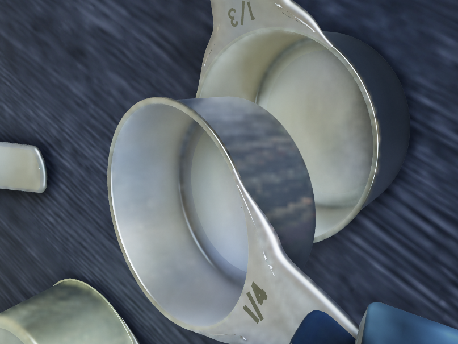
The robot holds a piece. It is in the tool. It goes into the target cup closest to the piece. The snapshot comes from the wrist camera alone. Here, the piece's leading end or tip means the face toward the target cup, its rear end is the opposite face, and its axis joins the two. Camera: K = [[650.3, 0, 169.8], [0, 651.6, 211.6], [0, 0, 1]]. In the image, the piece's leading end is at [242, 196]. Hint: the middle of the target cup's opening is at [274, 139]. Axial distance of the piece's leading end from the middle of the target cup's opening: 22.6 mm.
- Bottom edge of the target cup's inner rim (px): [308, 239]
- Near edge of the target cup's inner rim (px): [366, 104]
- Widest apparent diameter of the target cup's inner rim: 213 px
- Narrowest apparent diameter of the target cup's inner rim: 173 px
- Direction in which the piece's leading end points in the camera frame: [0.80, -0.23, 0.55]
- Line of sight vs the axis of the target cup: 37°
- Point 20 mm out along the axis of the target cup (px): [232, 152]
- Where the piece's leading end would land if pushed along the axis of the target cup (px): [289, 178]

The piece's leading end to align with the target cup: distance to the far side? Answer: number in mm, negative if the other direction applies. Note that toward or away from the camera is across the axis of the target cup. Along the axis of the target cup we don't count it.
0.6

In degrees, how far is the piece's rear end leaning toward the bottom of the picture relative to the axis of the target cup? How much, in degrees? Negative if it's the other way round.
-3

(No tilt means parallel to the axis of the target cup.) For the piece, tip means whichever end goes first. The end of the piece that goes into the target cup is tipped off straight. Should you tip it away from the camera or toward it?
away

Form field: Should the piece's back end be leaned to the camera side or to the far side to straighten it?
The back end should be leaned 9° to the camera side.

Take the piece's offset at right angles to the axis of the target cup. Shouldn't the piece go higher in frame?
Yes
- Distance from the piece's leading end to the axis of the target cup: 12.3 mm
